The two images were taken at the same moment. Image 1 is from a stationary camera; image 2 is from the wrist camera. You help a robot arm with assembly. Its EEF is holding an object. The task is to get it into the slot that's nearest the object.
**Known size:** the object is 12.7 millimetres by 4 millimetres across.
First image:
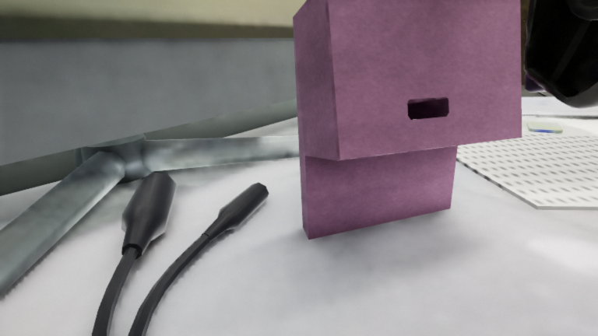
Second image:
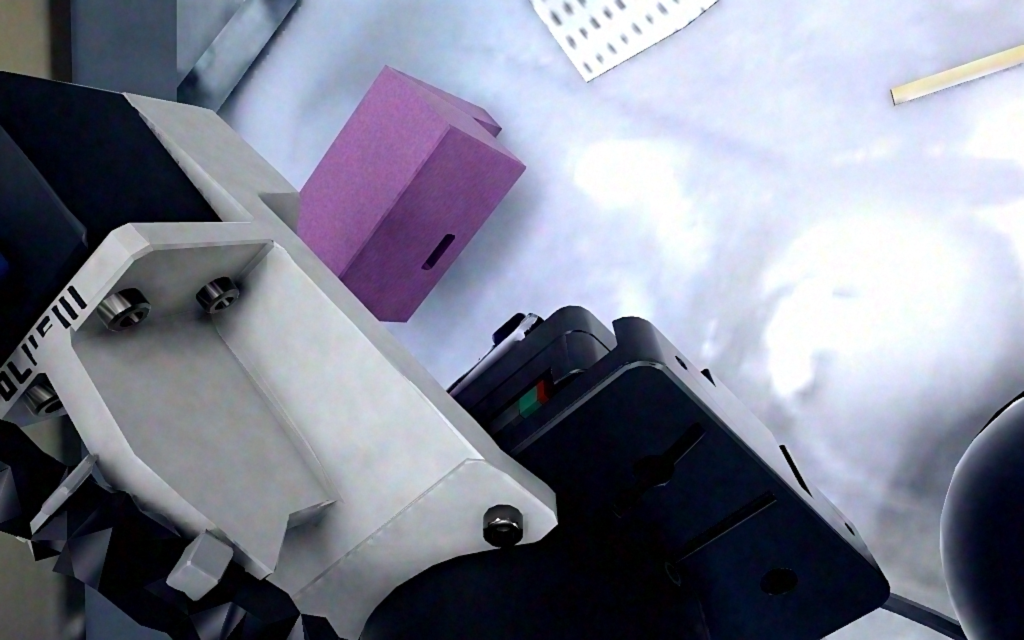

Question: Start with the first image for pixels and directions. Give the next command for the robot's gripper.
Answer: Tilt the object's rear end 9° away from the camera, pivoting on its leading end. Shift the object 2 mm down in the image and 1 mm toward the camera. Then push it straight in.
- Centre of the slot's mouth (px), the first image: (428, 108)
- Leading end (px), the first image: (548, 81)
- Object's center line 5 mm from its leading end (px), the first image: (572, 76)
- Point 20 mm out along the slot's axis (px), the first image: (485, 100)
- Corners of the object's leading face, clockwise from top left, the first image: (519, 72), (576, 69), (576, 89), (519, 93)
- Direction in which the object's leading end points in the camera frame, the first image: [-0.14, -0.09, 0.99]
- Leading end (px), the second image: (506, 323)
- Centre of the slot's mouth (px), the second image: (438, 252)
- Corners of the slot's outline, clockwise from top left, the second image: (447, 233), (456, 235), (430, 270), (419, 268)
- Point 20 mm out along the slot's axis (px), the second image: (478, 294)
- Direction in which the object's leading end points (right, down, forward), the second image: [-0.54, -0.78, 0.31]
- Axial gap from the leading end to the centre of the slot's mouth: 34 mm
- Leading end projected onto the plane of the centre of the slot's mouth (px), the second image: (435, 249)
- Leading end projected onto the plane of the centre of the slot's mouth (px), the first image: (430, 100)

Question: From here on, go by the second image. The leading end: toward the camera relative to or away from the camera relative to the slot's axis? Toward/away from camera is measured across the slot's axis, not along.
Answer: Toward

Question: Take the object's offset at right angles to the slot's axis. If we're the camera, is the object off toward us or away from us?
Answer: toward us
